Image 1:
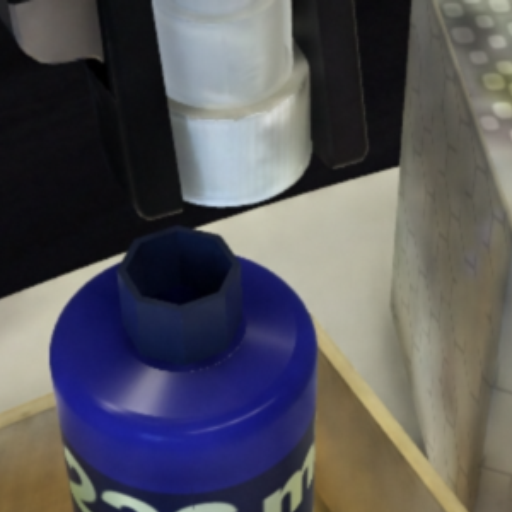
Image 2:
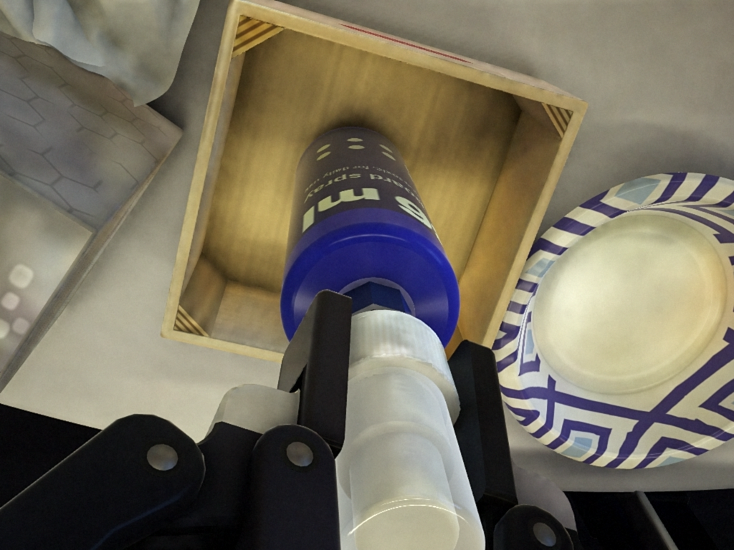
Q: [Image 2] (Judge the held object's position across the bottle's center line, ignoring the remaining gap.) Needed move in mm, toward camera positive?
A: -11.9 mm
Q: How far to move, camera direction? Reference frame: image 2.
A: 11.9 mm away from the camera.
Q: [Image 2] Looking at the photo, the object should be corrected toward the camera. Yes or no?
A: No
